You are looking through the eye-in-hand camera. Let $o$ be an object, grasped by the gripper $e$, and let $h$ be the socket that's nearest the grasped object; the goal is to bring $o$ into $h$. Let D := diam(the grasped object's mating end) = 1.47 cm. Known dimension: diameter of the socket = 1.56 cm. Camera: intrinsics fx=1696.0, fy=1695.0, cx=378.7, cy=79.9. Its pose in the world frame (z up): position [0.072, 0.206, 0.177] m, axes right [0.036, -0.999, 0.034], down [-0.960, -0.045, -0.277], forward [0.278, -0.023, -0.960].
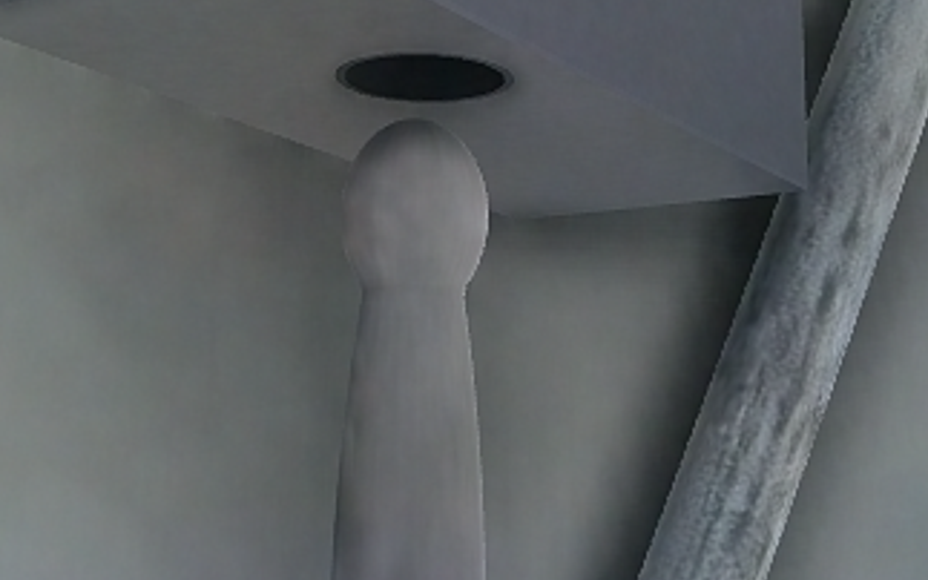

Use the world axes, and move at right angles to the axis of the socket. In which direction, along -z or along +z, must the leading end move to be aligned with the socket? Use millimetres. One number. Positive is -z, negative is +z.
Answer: -7.4
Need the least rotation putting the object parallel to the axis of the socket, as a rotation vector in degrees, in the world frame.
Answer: [0, 0, -1]
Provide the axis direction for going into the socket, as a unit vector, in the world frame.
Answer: [1.00, 0.00, 0.00]
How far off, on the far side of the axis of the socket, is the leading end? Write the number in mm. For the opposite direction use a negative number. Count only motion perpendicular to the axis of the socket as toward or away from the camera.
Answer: 7.4
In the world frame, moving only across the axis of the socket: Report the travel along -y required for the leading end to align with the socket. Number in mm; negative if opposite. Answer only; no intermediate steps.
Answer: 0.3
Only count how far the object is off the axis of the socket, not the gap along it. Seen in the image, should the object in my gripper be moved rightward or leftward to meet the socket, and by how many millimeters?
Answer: Rightward, 0.7 mm
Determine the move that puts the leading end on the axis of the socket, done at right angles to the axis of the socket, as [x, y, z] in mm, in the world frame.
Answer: [0.0, -0.3, 7.4]
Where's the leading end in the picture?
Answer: (415, 120)
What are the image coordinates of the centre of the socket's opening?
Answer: (424, 78)
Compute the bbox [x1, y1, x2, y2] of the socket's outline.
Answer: [344, 55, 504, 100]
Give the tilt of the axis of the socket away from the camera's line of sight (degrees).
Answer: 74
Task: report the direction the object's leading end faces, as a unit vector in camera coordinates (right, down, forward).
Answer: [0.02, -0.96, 0.27]
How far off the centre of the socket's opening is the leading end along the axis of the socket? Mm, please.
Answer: 2.2 mm
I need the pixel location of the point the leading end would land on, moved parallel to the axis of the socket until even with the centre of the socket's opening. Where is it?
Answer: (416, 98)
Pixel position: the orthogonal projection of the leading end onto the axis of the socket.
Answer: (423, 100)
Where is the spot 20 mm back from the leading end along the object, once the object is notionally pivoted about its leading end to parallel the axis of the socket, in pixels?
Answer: (409, 318)
